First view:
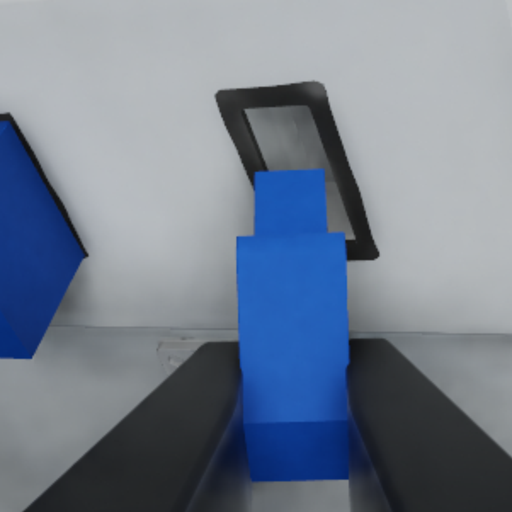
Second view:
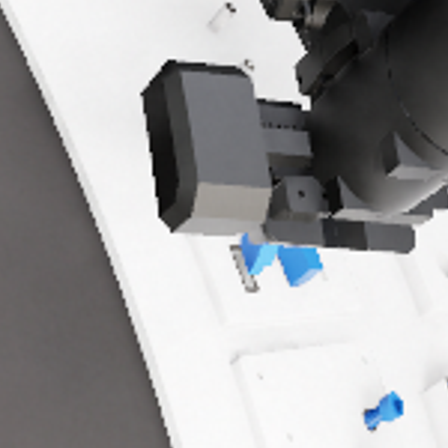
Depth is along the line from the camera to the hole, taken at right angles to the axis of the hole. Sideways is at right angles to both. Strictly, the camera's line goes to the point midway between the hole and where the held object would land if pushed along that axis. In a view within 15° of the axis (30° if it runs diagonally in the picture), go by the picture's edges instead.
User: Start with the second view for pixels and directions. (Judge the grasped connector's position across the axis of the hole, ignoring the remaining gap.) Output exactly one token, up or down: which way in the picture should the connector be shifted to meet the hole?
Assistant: down
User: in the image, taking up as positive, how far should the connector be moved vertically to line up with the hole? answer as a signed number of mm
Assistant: -2.5 mm
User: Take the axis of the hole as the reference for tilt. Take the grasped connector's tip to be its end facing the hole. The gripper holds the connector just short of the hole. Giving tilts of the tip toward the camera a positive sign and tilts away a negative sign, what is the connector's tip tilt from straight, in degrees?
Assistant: -12°
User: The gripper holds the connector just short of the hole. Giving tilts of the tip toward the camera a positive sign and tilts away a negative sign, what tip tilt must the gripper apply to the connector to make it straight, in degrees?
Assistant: +12°
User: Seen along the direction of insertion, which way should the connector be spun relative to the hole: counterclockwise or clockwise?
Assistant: It should be spun counterclockwise.
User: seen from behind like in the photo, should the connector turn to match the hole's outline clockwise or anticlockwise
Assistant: anticlockwise
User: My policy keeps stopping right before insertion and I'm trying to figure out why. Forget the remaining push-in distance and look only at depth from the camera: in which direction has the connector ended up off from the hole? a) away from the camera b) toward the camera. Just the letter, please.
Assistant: a
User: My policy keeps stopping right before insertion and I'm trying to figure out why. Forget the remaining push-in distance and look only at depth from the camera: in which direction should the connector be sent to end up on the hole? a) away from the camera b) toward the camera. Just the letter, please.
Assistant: b
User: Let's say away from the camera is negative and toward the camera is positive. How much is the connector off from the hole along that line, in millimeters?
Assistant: -1.2 mm
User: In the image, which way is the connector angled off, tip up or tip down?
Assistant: Tip down
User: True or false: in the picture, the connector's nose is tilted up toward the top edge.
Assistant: False
